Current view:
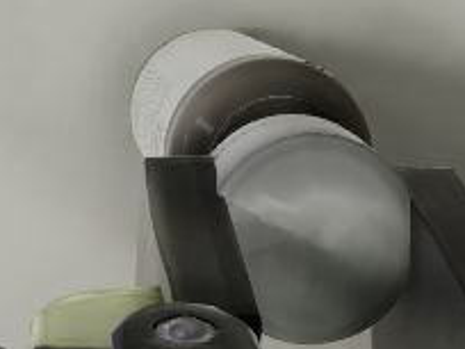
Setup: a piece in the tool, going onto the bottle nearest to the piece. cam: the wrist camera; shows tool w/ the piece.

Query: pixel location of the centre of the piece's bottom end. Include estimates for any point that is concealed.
(289, 214)

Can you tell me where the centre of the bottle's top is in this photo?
(286, 173)

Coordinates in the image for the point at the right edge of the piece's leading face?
(391, 214)

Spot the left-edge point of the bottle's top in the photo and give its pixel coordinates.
(212, 173)

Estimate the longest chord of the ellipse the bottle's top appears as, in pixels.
148

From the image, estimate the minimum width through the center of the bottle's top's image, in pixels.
144

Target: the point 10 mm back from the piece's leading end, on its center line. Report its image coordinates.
(307, 234)

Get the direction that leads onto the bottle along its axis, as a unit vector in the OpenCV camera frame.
[-0.03, -0.07, 1.00]

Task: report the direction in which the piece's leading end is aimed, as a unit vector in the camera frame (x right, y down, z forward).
[-0.04, -0.10, 0.99]

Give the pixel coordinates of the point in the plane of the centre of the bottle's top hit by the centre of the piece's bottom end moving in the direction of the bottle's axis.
(277, 203)

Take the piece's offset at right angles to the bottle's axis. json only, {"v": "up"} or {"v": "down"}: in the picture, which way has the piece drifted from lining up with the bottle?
{"v": "down"}
